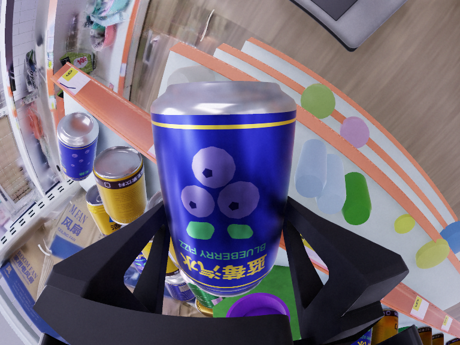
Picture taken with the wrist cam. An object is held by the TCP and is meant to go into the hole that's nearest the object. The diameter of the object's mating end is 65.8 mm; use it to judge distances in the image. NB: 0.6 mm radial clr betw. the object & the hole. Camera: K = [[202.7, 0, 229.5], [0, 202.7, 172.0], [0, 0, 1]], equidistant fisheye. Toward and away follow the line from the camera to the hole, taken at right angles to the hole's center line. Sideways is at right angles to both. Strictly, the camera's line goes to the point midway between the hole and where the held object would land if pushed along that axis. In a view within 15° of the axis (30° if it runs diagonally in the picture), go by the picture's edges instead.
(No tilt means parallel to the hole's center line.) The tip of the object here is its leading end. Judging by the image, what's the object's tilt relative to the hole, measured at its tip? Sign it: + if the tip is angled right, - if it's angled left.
-15°

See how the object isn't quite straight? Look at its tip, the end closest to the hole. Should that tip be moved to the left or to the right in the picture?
Right

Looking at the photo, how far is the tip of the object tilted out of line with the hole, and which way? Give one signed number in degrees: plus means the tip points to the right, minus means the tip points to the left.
-15°
